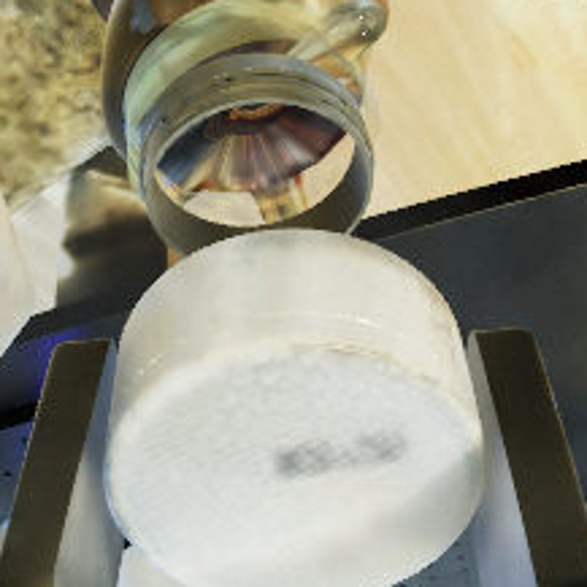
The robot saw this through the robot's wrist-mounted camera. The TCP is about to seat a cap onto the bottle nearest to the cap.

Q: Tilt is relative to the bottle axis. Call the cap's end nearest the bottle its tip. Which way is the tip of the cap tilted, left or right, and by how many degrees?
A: Right, 4 degrees
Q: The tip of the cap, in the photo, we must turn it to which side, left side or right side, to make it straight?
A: left
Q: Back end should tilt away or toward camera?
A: away
